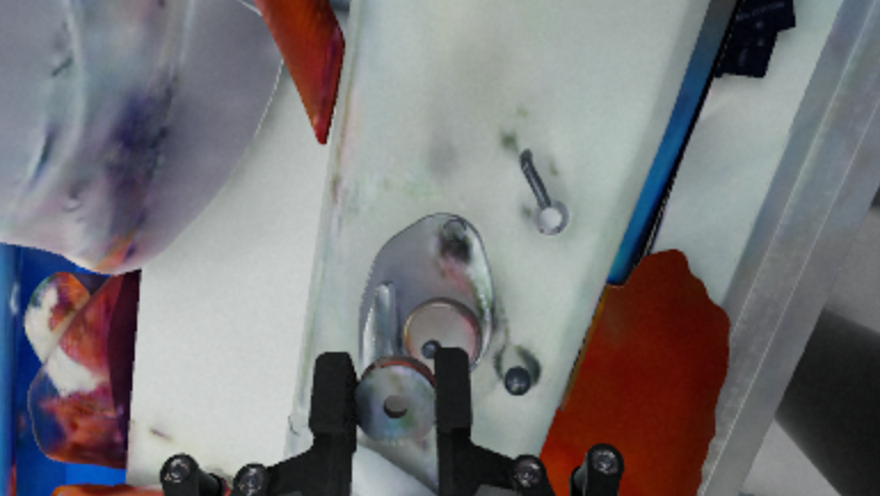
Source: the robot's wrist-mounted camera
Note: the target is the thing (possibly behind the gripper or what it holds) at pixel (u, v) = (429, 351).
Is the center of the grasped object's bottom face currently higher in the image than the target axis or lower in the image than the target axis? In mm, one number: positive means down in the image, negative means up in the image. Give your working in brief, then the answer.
Leading end at (398, 393), target at (429, 351)
Gap along the axis ≈ 30.4 mm
Pushed straight on, it lands at (428, 358)
Its miss has a component of 7.0 px down in the image
Scale that way ≈ 3.06 px/mm
Offset = 7.0 / 3.06 = 2.3 mm
=> 2.3
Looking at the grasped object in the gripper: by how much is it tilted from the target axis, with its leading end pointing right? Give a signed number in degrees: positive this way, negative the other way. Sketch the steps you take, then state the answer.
Leading end at (398, 393)
10 mm back along its center line: (395, 409)
If it were straight, that would be at (384, 408)
The difference has a component of 9.9 px right
At about 3.96 px/mm, that's 9.9 / 3.96 = 2.5 mm
Its tail end leans asin(2.5 / 10) = 14° that way, so its leading end points left
=> -14
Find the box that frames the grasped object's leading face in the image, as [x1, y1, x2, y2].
[357, 354, 438, 431]
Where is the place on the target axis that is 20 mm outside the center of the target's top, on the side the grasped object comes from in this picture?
(410, 372)
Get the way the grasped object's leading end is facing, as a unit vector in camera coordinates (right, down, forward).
[0.03, -0.22, 0.97]
